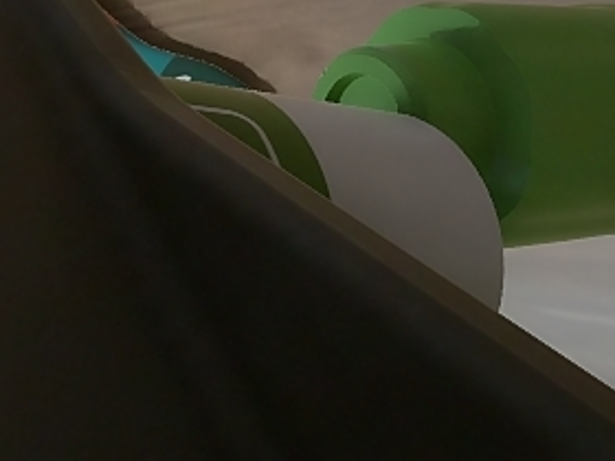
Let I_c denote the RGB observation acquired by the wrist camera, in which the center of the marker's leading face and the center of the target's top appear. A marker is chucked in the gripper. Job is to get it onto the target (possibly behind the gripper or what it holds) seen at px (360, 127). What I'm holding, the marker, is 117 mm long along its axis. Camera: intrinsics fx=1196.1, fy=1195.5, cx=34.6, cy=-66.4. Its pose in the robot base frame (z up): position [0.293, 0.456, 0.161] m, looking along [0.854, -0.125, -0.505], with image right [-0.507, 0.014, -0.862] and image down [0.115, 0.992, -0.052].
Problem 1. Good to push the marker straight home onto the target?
Not yet. Tilt the marker's tail end 6 degrees down in the image and 4 degrees away from the camera, pivoting on its leading end. Shift the marker 7.9 mm up in the image and 2.6 mm away from the camera. Then guide it straight on.
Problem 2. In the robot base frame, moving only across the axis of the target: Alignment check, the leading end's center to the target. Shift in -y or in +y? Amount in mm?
-y, 7.5 mm
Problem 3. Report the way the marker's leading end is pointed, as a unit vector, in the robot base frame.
[0.06, 0.12, -0.99]
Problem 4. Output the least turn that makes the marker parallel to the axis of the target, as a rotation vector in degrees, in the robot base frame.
[-7, 4, 0]
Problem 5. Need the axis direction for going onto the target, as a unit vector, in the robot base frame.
[0.00, 0.00, -1.00]
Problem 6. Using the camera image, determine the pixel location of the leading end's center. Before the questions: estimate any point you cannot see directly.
(386, 253)
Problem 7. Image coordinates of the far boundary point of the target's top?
(303, 134)
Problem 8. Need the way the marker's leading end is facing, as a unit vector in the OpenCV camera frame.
[0.82, 0.18, 0.54]
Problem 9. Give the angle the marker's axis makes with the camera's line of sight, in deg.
40 degrees
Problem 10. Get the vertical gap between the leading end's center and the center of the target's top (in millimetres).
1.9 mm
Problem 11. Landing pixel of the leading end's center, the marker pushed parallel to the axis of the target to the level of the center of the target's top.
(408, 251)
